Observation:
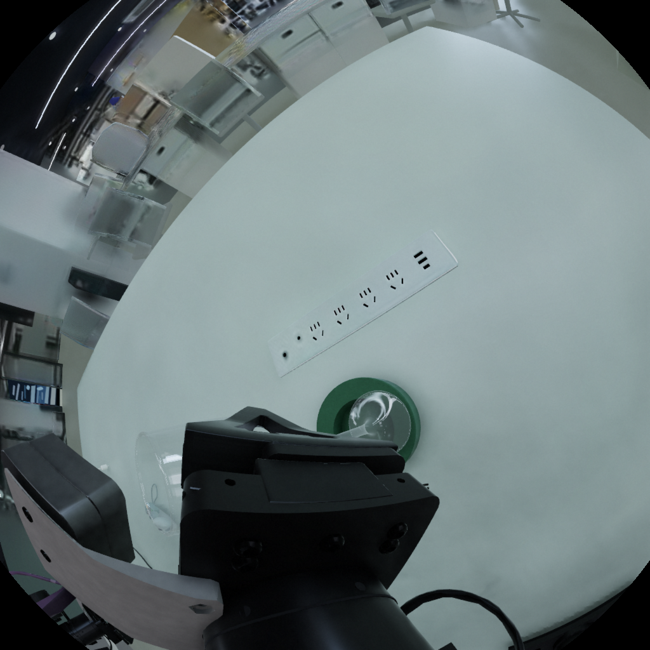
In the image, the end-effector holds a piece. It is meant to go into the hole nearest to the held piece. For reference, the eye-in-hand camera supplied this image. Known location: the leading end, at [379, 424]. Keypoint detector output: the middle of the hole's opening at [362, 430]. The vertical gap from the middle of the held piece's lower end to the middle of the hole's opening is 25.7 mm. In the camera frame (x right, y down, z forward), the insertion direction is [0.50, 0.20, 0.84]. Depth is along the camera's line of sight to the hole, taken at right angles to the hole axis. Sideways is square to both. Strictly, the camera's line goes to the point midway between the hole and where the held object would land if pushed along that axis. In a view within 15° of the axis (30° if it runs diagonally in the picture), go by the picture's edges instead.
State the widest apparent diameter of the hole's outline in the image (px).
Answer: 64
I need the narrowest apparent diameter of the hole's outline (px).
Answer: 60
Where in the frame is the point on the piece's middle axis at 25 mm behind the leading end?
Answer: [366, 428]
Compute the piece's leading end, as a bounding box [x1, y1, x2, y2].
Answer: [350, 390, 411, 456]
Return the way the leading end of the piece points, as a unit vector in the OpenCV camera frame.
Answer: [0.61, 0.13, 0.78]
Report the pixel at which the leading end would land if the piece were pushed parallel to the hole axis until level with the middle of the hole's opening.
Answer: [386, 421]
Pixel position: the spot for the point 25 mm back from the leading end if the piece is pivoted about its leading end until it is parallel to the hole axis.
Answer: [370, 427]
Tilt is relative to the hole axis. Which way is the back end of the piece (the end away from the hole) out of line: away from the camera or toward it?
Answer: Away from the camera
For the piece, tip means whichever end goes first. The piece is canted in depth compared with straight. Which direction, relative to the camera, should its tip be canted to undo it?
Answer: Away from the camera
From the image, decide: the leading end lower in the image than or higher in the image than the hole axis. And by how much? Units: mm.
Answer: 0.6 mm higher
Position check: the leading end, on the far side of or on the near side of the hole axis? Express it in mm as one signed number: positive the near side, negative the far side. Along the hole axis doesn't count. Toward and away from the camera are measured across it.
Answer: 30.8
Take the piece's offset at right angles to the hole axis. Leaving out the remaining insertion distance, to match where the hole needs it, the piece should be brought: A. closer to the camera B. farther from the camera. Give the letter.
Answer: B
